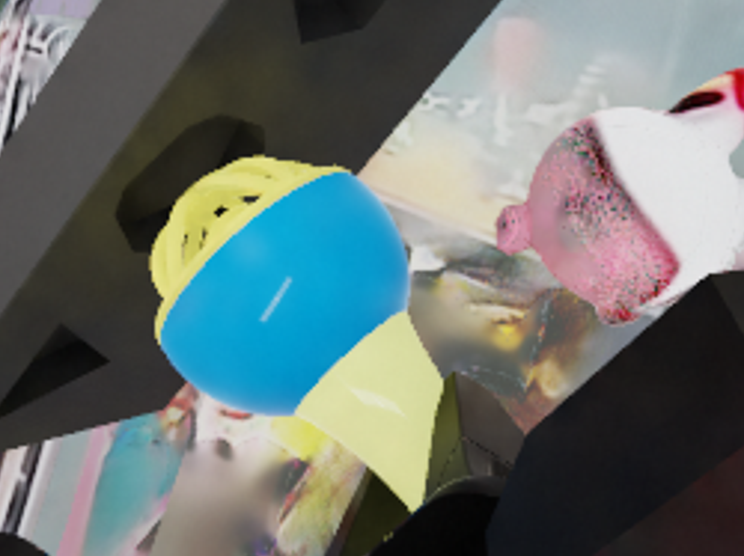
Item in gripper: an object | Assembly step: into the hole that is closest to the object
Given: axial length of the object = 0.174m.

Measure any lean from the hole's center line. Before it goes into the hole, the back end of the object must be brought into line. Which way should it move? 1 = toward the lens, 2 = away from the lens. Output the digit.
1

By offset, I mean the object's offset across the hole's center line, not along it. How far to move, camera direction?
14.8 mm away from the camera.

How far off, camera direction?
14.8 mm too close to the camera.

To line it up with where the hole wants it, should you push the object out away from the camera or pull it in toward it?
Push out
